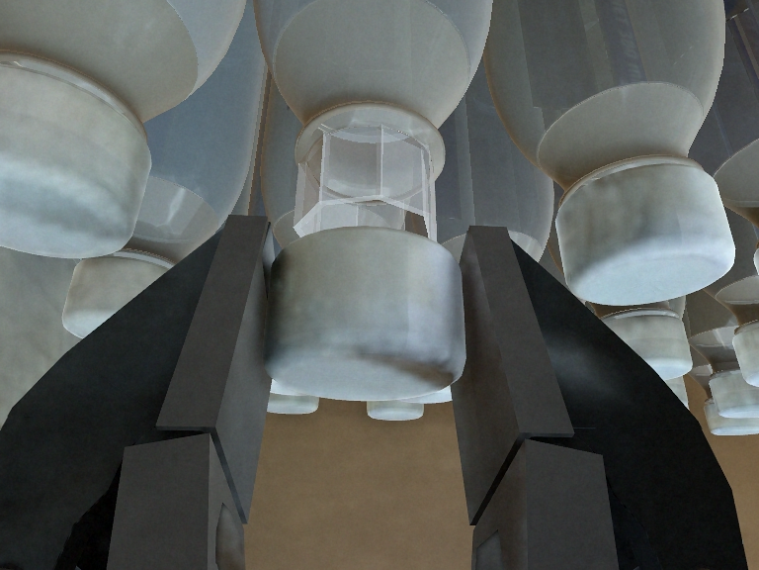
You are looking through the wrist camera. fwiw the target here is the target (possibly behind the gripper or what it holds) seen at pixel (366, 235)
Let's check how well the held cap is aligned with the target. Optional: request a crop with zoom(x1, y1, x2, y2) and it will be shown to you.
zoom(240, 90, 620, 470)
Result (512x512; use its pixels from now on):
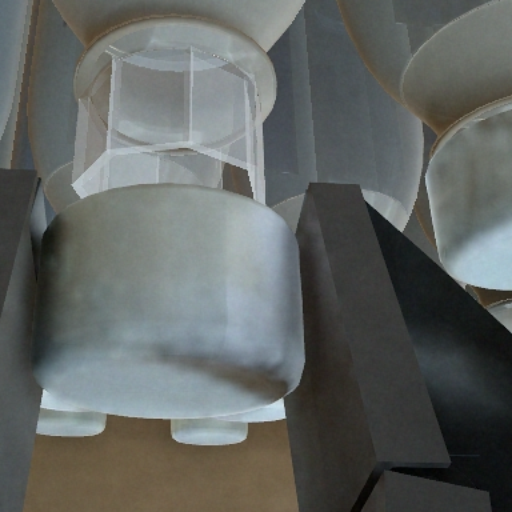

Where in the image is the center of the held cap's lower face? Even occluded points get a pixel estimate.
(170, 251)

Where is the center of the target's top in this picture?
(171, 195)

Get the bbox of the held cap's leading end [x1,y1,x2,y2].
[42, 181, 298, 300]

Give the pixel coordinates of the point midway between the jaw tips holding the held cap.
(169, 259)

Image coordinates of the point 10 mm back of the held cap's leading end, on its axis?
(168, 324)

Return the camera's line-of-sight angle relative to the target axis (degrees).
60.7

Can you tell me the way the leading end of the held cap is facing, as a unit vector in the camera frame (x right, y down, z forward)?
[0.01, -0.90, 0.44]

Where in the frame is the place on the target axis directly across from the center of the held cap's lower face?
(169, 259)

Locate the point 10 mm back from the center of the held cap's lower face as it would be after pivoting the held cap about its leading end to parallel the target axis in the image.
(168, 325)

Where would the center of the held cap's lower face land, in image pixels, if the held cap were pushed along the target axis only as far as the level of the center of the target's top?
(171, 185)

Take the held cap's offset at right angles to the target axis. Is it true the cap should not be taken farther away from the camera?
No

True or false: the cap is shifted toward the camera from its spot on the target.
True

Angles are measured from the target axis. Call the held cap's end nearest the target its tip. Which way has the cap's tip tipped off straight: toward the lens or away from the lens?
Away from the lens, by 3.0°.

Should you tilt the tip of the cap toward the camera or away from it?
toward

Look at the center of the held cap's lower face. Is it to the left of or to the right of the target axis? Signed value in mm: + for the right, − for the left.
0
